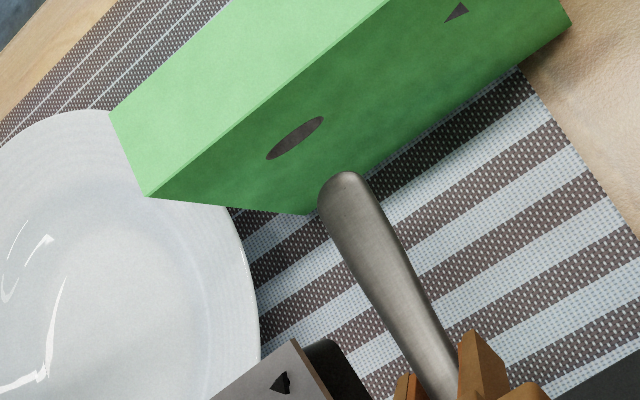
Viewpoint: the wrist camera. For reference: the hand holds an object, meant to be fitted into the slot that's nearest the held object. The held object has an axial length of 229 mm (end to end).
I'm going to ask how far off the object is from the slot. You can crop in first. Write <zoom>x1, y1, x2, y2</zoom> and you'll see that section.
<zoom>160, 20, 540, 400</zoom>
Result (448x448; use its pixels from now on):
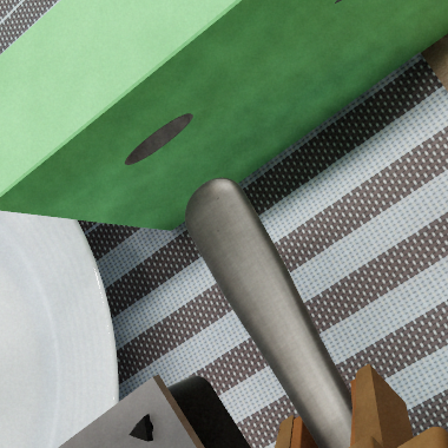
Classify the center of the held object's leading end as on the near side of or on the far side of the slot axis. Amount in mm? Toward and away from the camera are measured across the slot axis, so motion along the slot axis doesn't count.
Far side, 3.8 mm
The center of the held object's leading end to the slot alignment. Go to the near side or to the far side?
Near side
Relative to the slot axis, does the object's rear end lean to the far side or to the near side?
Near side
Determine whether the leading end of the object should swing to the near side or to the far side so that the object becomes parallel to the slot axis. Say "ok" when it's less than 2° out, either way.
Near side
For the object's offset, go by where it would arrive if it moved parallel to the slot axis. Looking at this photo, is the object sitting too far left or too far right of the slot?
It's sitting too far right.
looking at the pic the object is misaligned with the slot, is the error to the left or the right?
to the right
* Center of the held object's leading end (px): (201, 186)
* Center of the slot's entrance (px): (158, 139)
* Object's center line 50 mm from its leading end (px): (287, 342)
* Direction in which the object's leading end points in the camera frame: [-0.42, -0.79, 0.45]
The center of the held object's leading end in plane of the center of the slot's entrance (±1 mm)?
No
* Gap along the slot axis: 16.8 mm
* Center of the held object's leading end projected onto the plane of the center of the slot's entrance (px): (175, 137)
